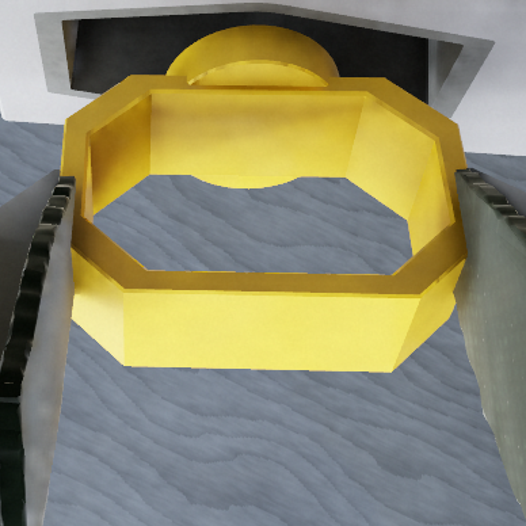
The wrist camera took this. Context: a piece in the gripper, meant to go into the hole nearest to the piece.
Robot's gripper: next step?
Swing the piece's back end 5° to the left and 17° further from the camera, pivoting on its leading end. Then guide it straight in.
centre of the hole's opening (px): [253, 68]
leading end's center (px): [249, 92]
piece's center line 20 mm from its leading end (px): [256, 206]
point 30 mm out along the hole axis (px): [241, 275]
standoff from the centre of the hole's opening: 3.6 mm
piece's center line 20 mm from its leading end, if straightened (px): [241, 229]
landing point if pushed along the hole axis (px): [251, 69]
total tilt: 17°
